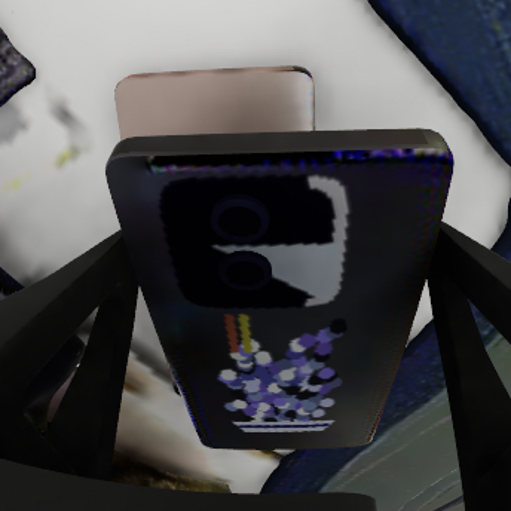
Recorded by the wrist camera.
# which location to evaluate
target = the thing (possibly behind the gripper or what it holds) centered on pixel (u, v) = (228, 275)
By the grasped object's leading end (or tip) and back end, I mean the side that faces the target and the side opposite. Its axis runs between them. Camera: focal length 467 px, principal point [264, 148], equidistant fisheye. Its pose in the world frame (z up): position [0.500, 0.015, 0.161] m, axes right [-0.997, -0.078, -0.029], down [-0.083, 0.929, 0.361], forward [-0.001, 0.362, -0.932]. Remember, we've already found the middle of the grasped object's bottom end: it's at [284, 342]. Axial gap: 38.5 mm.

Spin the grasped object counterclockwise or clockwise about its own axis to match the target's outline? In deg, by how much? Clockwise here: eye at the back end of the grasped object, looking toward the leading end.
0 deg
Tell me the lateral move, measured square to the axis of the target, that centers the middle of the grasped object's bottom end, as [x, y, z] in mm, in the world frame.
[22.1, 2.9, 0.0]
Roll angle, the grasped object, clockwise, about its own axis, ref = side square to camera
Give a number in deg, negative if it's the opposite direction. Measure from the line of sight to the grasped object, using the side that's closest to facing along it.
0
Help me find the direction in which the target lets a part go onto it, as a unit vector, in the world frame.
[0.00, 0.00, -1.00]
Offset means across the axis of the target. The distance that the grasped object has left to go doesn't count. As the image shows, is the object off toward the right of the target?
Yes
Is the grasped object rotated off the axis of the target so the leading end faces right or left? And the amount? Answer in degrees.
left, 1 deg
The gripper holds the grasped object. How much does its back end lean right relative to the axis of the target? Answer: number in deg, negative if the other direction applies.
1
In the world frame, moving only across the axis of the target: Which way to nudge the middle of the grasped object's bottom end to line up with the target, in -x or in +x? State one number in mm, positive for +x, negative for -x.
22.1
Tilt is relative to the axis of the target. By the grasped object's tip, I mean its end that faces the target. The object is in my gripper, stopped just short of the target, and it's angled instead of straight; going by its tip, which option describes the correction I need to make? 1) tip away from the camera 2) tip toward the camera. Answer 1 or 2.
1
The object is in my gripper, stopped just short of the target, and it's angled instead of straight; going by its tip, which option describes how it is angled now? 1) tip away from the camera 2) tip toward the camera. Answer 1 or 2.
2
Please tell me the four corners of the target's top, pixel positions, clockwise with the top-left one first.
[110, 80], [315, 69], [312, 399], [175, 398]
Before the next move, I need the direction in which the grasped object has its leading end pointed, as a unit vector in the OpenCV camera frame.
[0.02, -0.54, 0.84]
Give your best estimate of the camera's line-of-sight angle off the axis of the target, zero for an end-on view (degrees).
37 deg
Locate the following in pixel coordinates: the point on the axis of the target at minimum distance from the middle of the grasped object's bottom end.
[217, 343]
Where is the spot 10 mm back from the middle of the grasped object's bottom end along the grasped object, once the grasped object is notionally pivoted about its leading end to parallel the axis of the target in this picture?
[284, 364]
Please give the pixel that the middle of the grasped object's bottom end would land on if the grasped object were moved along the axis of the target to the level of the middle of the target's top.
[283, 274]
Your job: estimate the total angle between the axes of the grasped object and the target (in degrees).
12 deg
